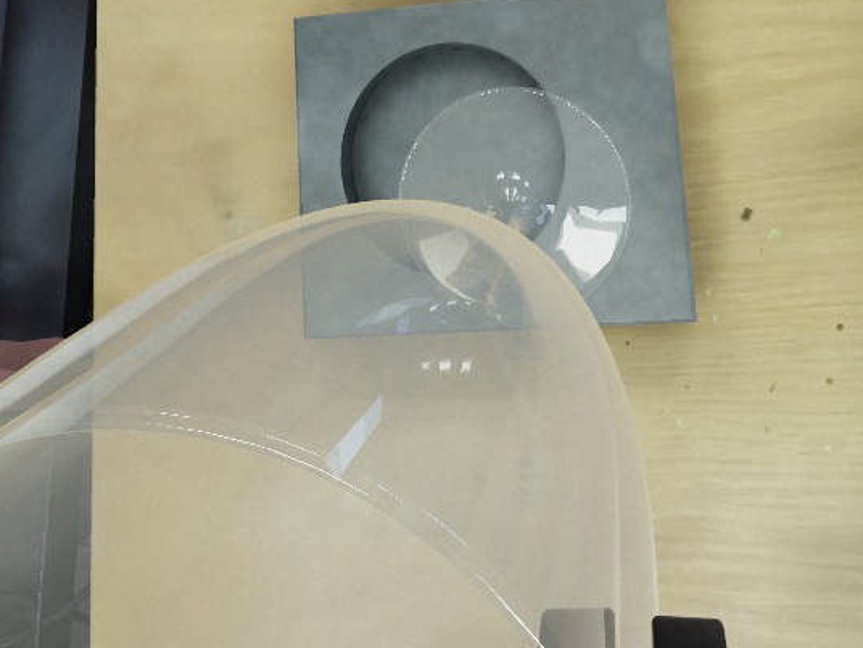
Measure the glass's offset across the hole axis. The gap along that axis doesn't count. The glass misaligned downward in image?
Yes
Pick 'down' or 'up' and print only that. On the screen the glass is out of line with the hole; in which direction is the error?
down
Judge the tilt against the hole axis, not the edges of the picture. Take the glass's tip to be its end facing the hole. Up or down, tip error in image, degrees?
Up 9°
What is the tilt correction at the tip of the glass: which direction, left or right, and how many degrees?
Right, 3°
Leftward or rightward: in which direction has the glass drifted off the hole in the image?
Rightward
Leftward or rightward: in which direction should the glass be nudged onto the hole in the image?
Leftward
